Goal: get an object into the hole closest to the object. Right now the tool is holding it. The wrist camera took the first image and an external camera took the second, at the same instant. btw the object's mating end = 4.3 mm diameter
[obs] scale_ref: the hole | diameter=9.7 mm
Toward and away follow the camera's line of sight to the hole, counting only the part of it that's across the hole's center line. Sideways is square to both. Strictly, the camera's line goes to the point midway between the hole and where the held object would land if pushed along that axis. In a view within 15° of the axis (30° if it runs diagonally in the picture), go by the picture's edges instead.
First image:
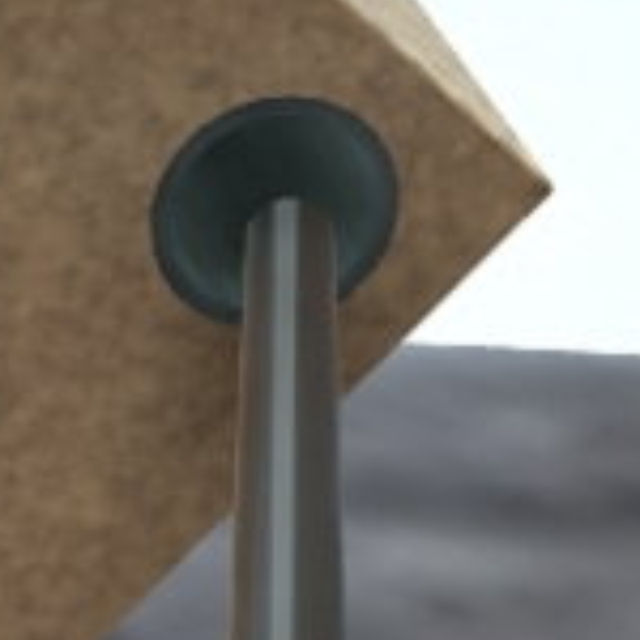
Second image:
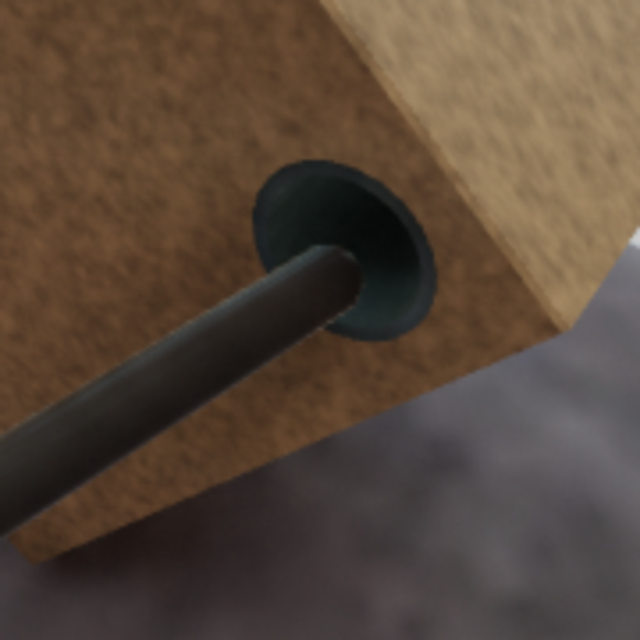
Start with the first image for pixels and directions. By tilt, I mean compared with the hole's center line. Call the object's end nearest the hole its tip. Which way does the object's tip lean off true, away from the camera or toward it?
Away
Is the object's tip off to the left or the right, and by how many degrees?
The right, 13.2°
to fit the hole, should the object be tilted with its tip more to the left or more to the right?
left
